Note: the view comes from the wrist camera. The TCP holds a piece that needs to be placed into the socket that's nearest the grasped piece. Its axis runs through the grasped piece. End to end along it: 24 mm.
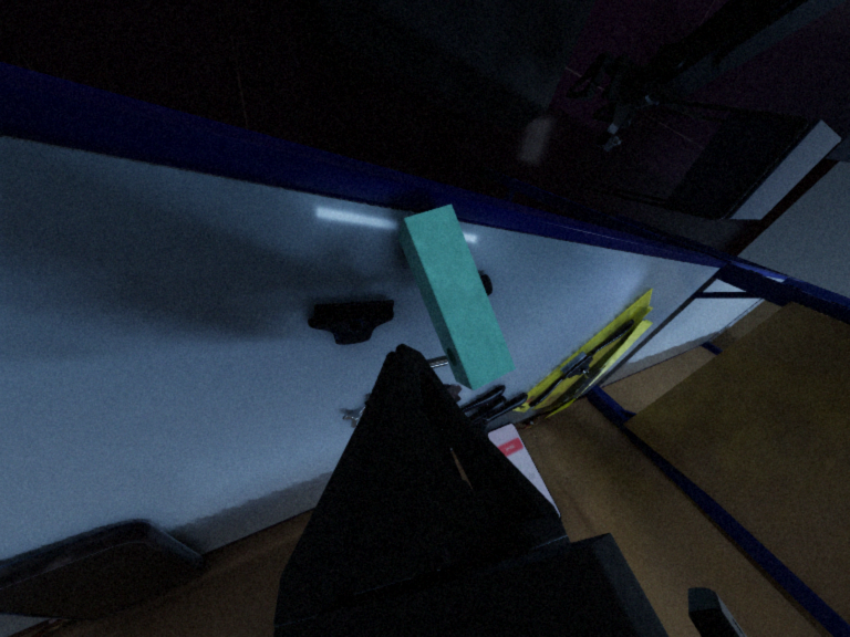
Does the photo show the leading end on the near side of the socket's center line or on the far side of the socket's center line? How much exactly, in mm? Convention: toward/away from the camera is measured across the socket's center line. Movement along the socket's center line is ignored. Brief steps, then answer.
Leading end at [447, 359], socket at [451, 357]
Gap along the axis ≈ 2.1 mm
Pushed straight in, it lands at [450, 358]
Its miss has a component of 1.1 px to the far side
Scale that way ≈ 0.55 px/mm
Offset = 1.1 / 0.55 = 2.0 mm
Final answer: 2.0 mm to the far side

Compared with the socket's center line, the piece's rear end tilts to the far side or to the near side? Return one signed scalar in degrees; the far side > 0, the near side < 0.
1
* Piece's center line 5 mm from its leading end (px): [437, 362]
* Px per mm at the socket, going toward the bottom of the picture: 2.0
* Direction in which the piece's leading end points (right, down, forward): [0.96, -0.19, 0.19]
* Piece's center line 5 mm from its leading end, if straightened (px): [438, 364]
